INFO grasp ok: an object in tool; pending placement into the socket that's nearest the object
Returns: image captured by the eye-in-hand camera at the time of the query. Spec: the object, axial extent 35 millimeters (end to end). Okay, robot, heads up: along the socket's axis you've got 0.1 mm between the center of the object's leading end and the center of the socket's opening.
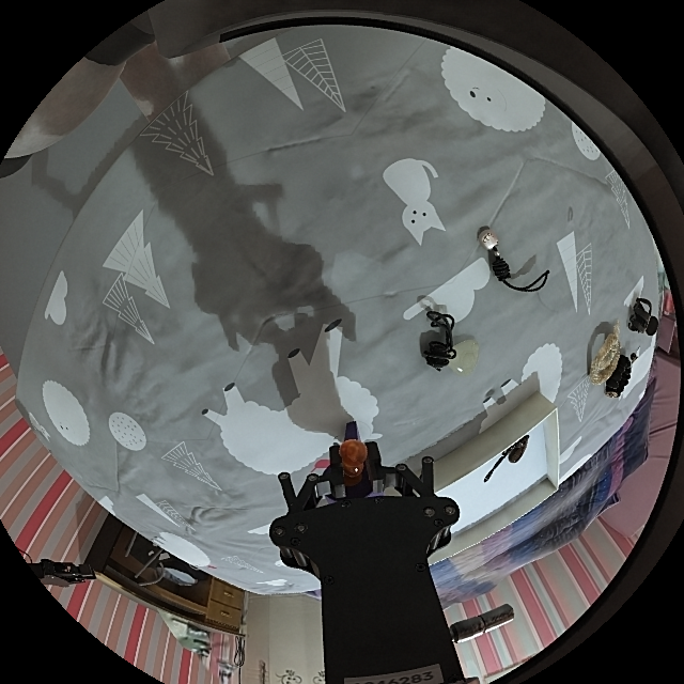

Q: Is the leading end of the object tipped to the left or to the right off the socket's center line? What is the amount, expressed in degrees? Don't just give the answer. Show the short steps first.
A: Leading end at (352, 475)
30 mm back along its center line: (353, 449)
If it were straight, that would be at (343, 447)
The difference has a component of 8.6 px to the right
At about 1.58 px/mm, that's 8.6 / 1.58 = 5.4 mm
Its tail end leans asin(5.4 / 30) = 10° that way, so its leading end points to the left
Final answer: left, 10 deg
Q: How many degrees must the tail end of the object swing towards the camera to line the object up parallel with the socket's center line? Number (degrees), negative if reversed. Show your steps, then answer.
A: Leading end at (352, 475)
30 mm back along its center line: (353, 449)
If it were straight, that would be at (343, 447)
The difference has a component of 4.7 px nearer to the camera
At about 1.08 px/mm, that's 4.7 / 1.08 = 4.4 mm
Its tail end leans asin(4.4 / 30) = 8° that way, so its leading end points further from the camera
Final answer: -8
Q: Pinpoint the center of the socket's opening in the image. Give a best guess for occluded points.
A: (349, 477)
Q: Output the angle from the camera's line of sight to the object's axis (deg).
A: 33 deg
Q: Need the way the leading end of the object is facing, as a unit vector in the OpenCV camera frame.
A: [0.01, 0.88, 0.47]
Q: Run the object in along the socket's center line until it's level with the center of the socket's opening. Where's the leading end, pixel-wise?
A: (352, 475)
